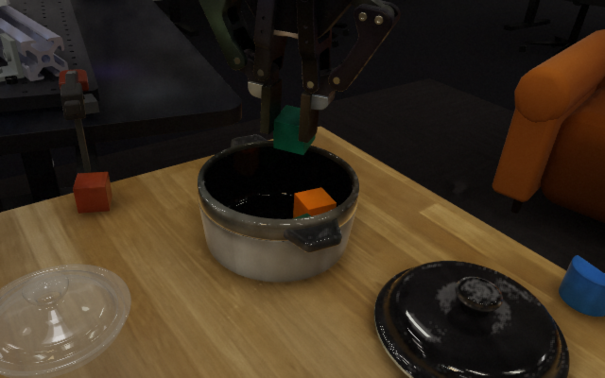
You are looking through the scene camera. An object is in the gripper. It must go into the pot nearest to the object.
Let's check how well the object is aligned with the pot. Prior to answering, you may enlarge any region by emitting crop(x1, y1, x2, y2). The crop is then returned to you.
crop(110, 0, 440, 330)
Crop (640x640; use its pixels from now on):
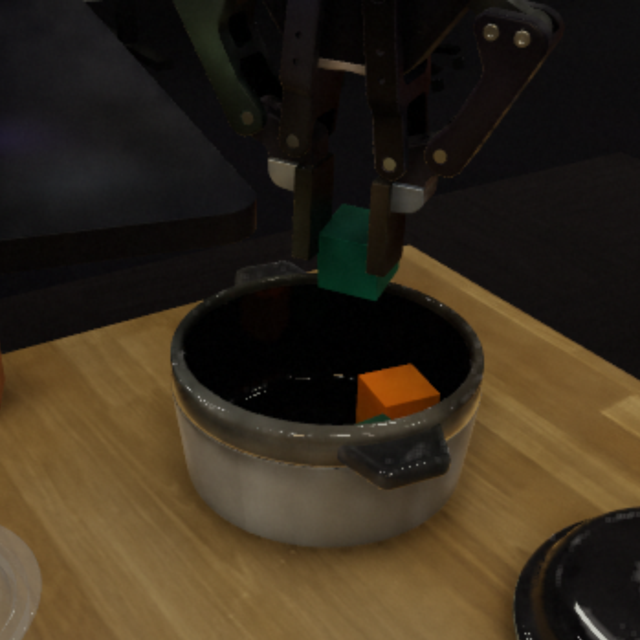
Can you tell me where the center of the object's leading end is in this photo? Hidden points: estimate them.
(359, 278)
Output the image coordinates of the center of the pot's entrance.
(329, 341)
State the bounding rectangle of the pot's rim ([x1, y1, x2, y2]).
[182, 276, 473, 423]
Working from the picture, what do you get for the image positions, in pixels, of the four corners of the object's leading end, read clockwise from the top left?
(343, 256), (399, 269), (376, 302), (317, 287)
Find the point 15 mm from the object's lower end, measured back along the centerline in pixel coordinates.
(359, 247)
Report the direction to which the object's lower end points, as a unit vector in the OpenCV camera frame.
[-0.01, 0.77, 0.63]
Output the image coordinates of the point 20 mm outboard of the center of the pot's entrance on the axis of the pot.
(331, 296)
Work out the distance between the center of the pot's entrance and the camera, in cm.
38.0 cm
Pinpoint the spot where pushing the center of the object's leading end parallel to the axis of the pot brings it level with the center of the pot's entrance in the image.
(357, 315)
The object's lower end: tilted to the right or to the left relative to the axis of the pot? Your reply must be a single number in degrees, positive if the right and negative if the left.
3
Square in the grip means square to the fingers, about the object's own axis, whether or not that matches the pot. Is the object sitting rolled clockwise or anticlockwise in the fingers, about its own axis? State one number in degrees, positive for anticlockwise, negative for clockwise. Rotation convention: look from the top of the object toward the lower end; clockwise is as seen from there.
0
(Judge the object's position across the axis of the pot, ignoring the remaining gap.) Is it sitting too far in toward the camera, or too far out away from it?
Too far out away from it
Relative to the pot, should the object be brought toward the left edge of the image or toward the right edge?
It should be brought toward the left edge.
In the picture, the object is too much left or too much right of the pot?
Too much right
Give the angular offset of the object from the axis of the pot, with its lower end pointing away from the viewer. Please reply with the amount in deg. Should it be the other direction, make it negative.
8
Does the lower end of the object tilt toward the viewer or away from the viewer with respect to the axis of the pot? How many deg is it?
8° away
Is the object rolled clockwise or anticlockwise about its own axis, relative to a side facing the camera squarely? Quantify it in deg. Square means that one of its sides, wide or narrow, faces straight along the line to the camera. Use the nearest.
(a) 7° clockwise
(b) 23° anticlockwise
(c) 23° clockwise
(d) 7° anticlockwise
c
